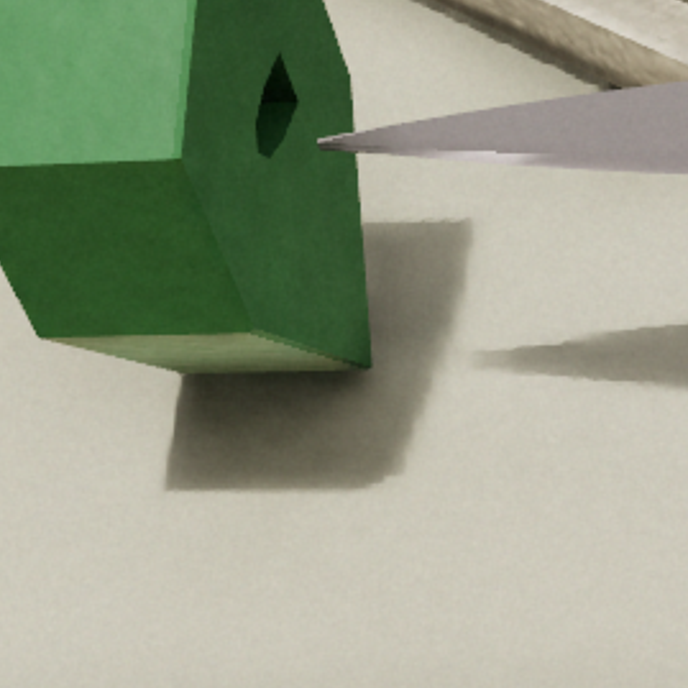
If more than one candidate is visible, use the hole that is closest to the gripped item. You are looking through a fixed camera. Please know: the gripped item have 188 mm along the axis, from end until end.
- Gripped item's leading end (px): (319, 145)
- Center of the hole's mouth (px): (273, 113)
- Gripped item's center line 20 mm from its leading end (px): (530, 137)
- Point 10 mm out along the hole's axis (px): (377, 109)
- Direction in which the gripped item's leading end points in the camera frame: [-0.97, 0.02, 0.23]
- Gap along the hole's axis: 4 mm
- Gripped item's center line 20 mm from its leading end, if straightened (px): (530, 136)
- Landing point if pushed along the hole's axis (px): (277, 147)
